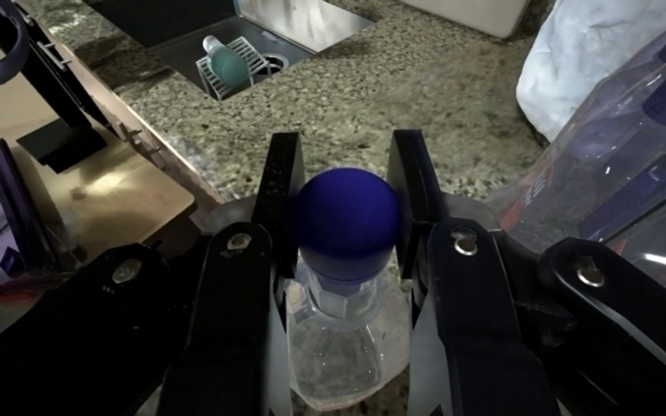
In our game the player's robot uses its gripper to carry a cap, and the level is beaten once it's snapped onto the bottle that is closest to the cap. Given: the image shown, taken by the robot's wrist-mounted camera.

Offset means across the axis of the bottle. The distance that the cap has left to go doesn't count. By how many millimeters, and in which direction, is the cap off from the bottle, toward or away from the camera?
3.8 mm away from the camera
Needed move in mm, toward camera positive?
3.8 mm
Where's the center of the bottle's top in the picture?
(343, 266)
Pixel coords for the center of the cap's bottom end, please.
(345, 241)
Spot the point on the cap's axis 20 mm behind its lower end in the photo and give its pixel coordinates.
(347, 203)
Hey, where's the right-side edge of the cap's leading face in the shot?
(392, 245)
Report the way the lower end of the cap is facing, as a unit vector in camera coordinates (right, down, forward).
[0.01, 0.58, 0.81]
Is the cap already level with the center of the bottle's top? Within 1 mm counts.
no
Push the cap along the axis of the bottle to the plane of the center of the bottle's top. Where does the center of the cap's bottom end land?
(344, 256)
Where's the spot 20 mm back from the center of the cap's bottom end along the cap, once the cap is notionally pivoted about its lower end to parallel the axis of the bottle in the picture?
(348, 203)
